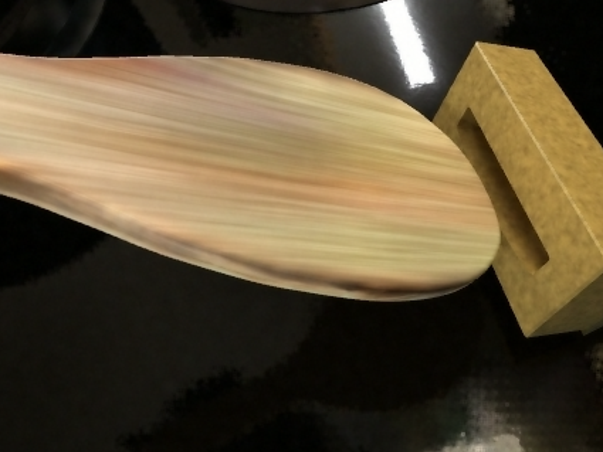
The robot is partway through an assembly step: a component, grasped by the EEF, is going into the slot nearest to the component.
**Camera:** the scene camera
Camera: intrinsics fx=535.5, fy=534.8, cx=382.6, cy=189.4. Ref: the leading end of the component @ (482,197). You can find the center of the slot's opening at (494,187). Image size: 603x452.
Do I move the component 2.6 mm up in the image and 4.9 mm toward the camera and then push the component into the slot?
Not yet. That move goes the wrong way. Tilt the component's back end 8° down in the image and 9° away from the camera, pivoting on its leading end. Move the component 2.6 mm up in the image and 4.9 mm away from the camera. Then slide it straight in.
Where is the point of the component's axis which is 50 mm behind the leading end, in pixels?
(302,164)
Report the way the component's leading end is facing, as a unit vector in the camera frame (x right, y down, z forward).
[0.82, 0.14, 0.56]
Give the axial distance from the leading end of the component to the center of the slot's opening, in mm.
7.5 mm
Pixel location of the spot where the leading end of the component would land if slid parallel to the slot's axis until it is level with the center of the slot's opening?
(506,197)
